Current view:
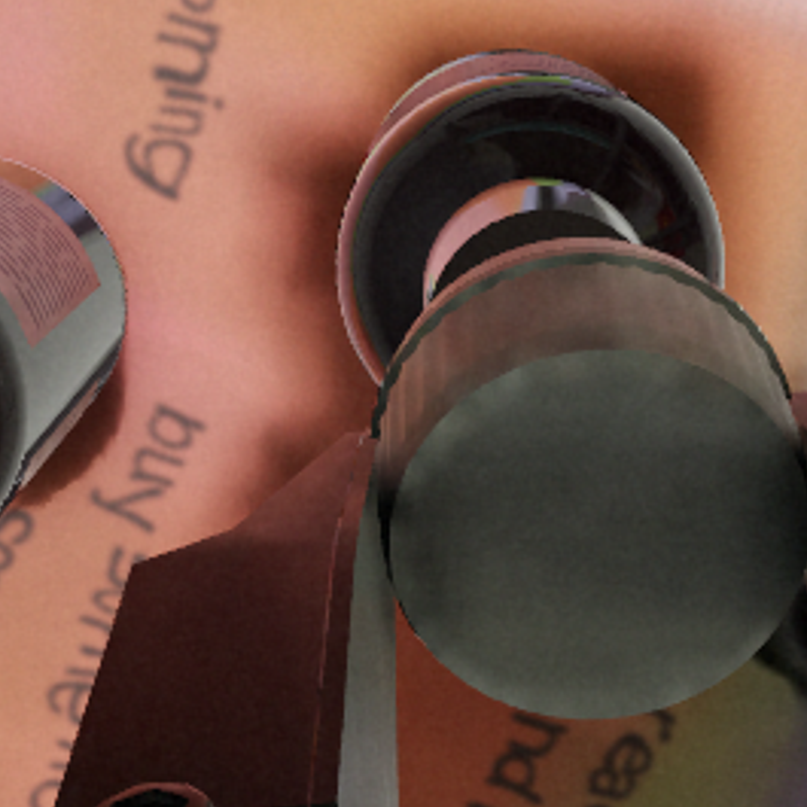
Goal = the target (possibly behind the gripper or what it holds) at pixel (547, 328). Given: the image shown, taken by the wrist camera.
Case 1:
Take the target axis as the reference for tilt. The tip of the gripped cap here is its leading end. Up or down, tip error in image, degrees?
Up 12°
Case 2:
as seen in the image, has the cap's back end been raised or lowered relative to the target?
it's been lowered.
